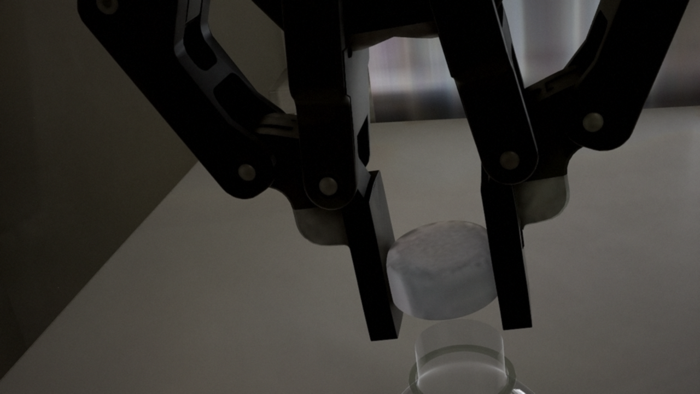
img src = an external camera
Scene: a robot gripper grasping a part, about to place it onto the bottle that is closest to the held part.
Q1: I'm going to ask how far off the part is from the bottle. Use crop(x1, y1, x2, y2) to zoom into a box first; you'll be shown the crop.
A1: crop(350, 174, 570, 394)
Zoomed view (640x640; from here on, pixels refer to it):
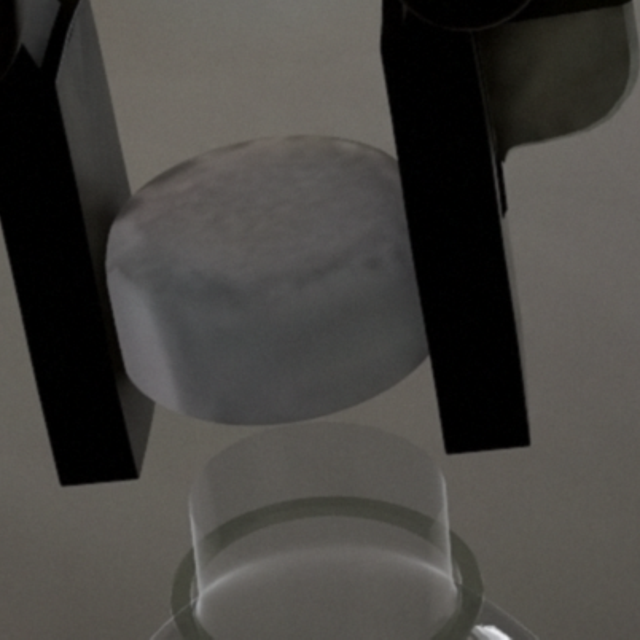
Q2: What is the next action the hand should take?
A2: Swing the part's top 5° to the right and 3° away from the viewer, pivoting on its lower end. Shift the part 1.4 mm to the right and 1.7 mm toward the viewer. Then guide it straight on.
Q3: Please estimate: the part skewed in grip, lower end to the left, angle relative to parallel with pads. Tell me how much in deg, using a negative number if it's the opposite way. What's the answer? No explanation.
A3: 0
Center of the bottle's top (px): (316, 492)
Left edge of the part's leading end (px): (121, 352)
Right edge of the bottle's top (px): (446, 483)
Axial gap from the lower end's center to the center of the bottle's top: 16.0 mm
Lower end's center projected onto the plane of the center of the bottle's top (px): (299, 483)
